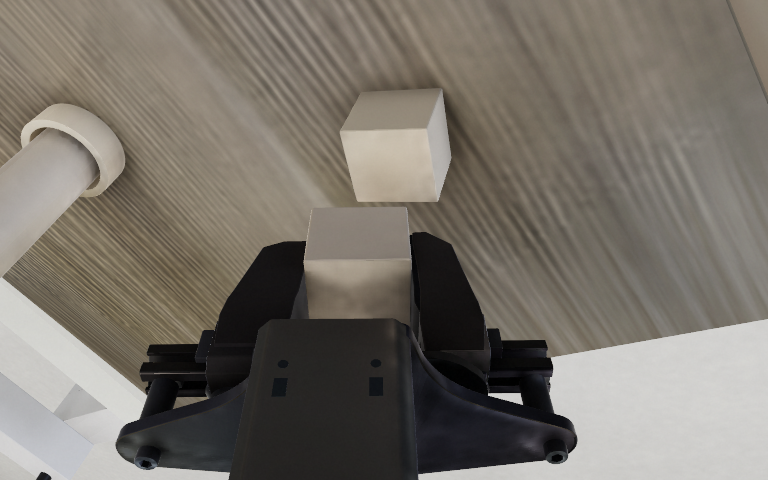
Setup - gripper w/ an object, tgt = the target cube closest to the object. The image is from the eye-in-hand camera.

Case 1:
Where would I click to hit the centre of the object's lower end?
[360, 246]
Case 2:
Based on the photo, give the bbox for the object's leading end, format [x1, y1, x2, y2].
[311, 205, 407, 285]
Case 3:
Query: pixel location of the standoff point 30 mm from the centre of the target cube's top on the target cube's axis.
[365, 224]
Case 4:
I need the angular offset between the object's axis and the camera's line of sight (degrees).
35°
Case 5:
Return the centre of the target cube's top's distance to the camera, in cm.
22.1 cm
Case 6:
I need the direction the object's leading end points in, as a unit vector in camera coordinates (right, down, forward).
[-0.02, -0.56, 0.83]
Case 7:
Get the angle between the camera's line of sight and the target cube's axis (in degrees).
39°
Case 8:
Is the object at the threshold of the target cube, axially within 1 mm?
no
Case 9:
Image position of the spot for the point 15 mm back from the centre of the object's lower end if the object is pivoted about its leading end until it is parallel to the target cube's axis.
[346, 279]
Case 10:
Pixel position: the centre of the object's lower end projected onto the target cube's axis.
[364, 226]
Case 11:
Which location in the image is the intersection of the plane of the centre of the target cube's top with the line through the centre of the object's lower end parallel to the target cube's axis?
[385, 188]
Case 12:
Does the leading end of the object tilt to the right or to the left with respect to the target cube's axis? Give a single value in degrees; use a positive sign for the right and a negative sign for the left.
-12
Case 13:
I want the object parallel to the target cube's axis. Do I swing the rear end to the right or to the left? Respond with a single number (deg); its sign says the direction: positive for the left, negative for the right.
12
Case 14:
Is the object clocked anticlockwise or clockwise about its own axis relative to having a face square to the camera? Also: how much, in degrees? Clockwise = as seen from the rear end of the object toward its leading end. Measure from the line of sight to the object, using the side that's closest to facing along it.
anticlockwise, 2°
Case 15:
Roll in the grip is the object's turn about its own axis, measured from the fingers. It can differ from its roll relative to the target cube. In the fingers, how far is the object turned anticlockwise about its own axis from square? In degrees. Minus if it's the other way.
0
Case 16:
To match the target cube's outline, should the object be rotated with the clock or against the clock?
against
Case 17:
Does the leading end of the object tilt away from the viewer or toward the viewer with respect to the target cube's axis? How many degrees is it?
away, 13°
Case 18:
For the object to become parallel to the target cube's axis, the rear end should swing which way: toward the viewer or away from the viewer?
away
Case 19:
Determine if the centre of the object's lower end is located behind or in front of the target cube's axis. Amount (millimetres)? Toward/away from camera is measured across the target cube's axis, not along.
behind, 9 mm
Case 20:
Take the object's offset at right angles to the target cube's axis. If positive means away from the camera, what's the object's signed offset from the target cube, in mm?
+9 mm
